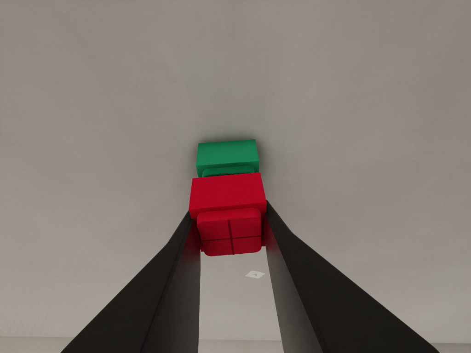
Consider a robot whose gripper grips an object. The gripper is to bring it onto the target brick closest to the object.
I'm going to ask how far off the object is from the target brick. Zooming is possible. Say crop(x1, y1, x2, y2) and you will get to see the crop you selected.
crop(170, 150, 280, 260)
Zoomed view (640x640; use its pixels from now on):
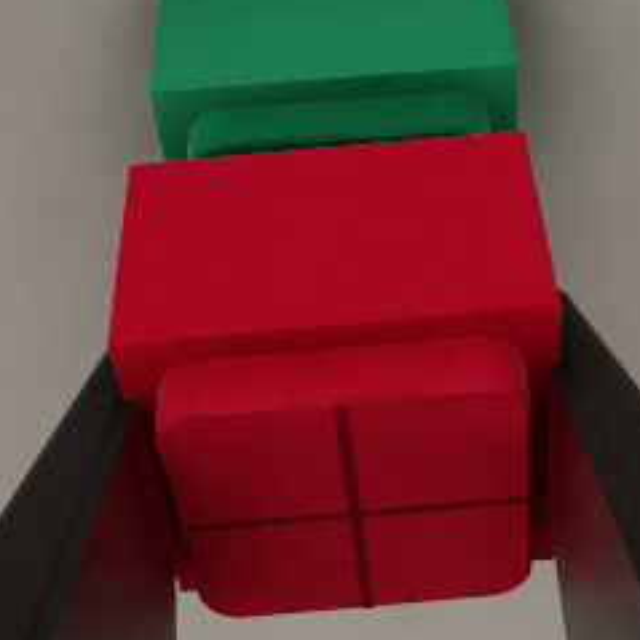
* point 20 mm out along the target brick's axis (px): (356, 425)
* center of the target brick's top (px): (348, 244)
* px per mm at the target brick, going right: 11.0
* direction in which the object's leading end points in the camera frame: [-0.06, -0.65, 0.76]
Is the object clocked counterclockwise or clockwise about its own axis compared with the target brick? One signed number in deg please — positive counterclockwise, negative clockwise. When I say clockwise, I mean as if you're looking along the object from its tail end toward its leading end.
+1
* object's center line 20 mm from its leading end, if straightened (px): (351, 478)
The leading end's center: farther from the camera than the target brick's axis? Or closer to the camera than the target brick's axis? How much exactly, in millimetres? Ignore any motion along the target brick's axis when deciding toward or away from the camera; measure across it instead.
closer, 0.9 mm
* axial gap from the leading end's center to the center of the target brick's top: 5.6 mm
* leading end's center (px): (343, 283)
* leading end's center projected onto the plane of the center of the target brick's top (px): (341, 237)
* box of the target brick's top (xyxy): [179, 125, 496, 347]
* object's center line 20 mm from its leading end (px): (353, 470)
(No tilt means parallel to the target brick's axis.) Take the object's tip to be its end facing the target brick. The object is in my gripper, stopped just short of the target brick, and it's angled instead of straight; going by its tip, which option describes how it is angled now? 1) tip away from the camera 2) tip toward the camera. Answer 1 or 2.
1
